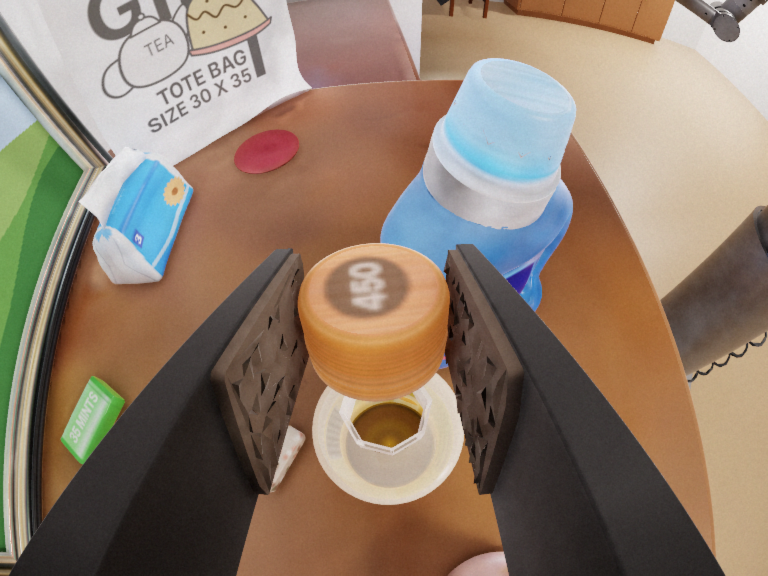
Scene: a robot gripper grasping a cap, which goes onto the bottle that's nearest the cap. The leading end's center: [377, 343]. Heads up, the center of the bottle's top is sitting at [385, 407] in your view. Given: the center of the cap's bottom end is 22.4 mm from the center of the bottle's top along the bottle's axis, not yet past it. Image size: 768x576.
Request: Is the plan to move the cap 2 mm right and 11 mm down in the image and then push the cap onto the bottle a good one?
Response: No. Swing the cap's back end 18.0° down in the image, pivoting on its leading end. Then make that move, and guide it straight on.

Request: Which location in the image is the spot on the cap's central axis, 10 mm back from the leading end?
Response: [374, 314]

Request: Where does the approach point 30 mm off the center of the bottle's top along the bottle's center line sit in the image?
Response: [383, 381]

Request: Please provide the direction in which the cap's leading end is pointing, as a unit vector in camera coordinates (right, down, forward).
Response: [0.04, 0.73, 0.68]

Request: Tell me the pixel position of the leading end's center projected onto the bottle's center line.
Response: [384, 389]

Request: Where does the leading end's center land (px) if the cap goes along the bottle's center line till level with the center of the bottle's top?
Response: [380, 369]
